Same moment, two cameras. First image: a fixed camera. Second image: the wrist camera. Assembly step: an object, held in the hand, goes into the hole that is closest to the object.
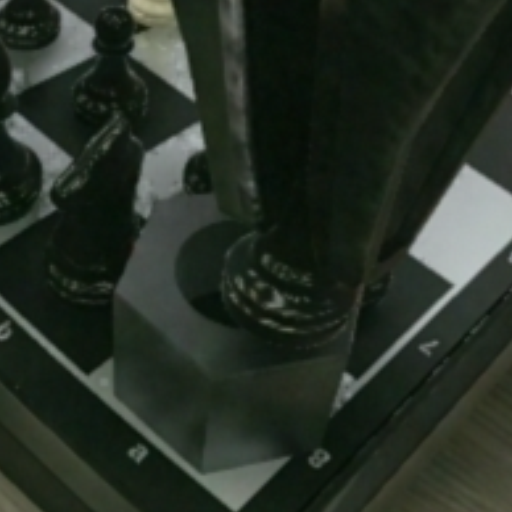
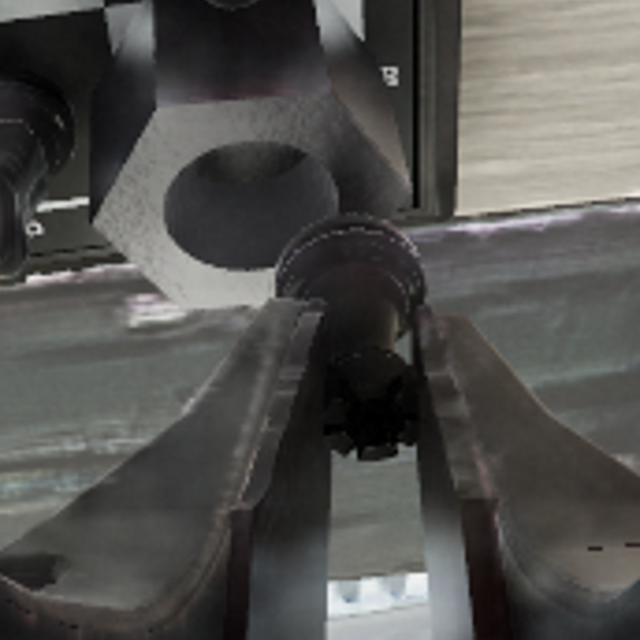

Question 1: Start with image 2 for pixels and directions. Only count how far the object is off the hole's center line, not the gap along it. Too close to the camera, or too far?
Too far.

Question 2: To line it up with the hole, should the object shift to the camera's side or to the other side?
the camera's side

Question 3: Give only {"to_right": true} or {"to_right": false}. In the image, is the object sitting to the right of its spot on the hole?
{"to_right": true}

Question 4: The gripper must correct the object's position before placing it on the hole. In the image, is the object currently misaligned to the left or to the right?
To the right

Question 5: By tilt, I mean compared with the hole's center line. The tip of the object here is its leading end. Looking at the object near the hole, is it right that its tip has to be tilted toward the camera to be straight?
Yes

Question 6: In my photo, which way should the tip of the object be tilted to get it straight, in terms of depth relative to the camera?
Toward the camera

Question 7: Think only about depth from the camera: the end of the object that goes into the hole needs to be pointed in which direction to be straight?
Toward the camera
